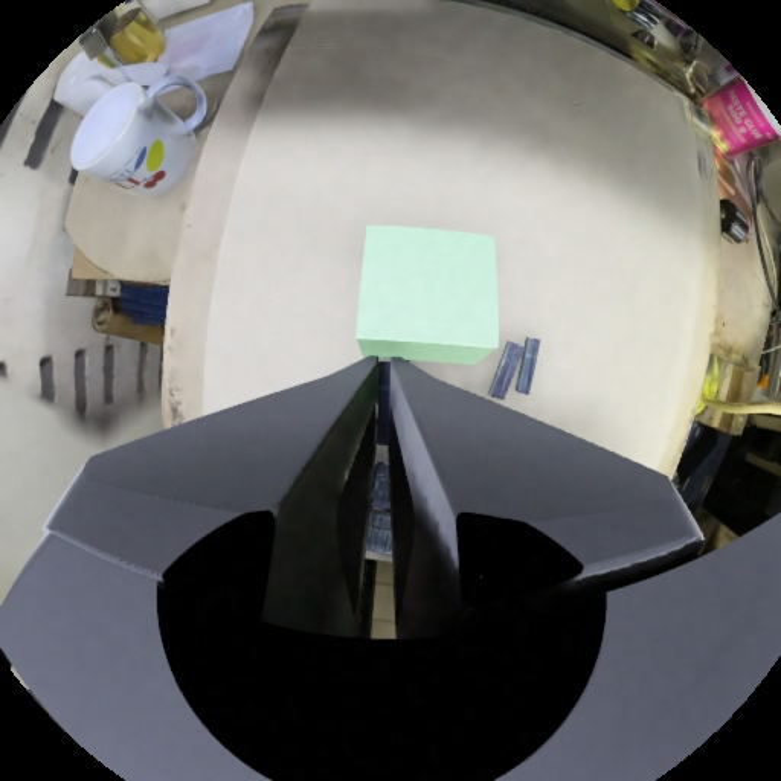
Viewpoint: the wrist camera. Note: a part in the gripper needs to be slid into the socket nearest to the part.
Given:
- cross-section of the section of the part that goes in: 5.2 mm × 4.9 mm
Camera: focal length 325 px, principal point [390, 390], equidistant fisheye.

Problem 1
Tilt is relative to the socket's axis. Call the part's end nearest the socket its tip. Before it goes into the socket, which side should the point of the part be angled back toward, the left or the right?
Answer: It should be angled back toward the right.
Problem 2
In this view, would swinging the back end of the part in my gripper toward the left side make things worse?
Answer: No
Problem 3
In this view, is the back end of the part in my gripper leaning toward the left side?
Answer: No
